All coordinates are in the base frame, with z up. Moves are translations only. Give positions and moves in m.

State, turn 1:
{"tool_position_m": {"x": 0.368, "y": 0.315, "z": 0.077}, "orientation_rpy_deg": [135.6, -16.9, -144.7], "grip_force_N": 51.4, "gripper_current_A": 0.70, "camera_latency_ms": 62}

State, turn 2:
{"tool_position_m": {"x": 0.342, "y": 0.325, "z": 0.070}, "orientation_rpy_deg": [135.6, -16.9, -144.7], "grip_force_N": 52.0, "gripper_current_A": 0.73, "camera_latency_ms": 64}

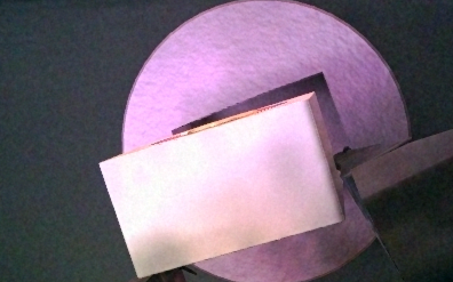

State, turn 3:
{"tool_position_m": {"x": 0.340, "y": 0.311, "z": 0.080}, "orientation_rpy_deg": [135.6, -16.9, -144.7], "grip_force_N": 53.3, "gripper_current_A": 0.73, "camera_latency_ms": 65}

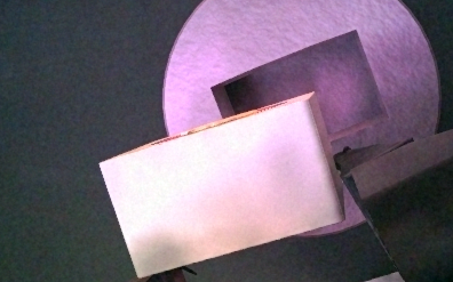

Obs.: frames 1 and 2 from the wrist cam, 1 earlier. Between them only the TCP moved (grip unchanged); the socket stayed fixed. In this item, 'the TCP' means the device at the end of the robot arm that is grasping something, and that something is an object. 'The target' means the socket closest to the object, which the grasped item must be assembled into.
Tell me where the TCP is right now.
{"x": 0.340, "y": 0.311, "z": 0.080}
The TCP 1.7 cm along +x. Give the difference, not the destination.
{"x": 0.017, "y": 0.000, "z": 0.000}
